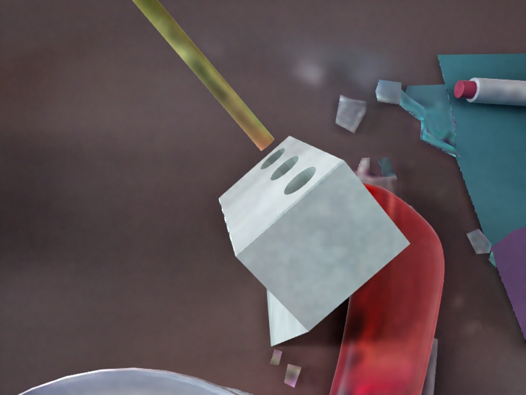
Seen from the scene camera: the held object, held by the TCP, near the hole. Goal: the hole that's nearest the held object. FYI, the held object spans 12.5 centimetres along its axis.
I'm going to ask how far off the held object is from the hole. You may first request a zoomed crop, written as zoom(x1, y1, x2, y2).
zoom(210, 80, 350, 220)
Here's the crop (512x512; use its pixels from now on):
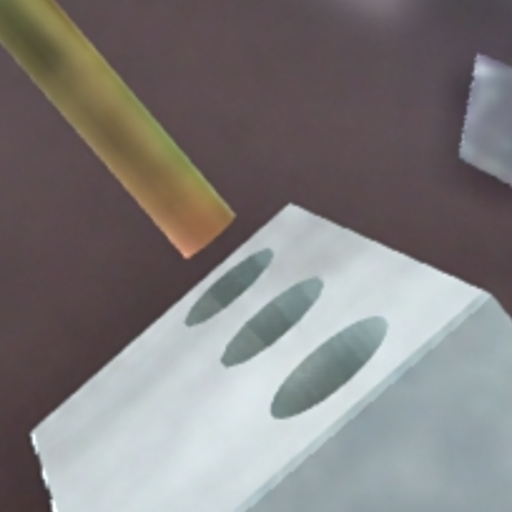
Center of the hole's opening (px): (271, 321)
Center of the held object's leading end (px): (210, 236)
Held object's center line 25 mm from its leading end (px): (25, 16)

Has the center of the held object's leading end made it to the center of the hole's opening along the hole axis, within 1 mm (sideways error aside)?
No
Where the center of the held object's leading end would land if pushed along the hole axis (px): (269, 306)
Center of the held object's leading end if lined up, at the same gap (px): (210, 250)

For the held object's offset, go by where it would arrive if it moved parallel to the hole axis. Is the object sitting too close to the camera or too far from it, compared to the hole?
Too far

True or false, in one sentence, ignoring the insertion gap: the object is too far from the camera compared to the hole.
True, it is too far from the camera.
